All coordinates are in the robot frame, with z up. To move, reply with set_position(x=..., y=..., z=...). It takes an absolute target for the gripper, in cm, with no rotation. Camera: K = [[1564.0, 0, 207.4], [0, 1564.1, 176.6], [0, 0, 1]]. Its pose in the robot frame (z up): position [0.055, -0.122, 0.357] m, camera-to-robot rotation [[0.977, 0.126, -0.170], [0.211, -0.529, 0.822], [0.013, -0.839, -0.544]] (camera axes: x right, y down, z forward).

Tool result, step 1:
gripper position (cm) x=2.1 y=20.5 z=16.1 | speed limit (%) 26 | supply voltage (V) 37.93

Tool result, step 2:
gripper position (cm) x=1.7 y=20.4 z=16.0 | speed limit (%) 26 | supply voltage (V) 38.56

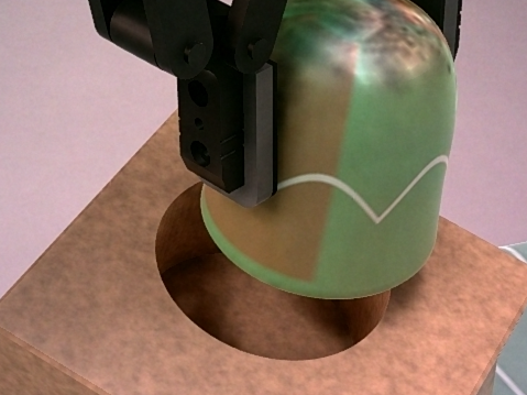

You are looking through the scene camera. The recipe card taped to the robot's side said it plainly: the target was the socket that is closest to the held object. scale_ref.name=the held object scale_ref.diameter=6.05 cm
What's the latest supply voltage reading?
38.56 V
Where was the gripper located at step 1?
x=2.1 y=20.5 z=16.1
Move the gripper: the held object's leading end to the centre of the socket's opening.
set_position(x=0.8, y=19.4, z=15.1)
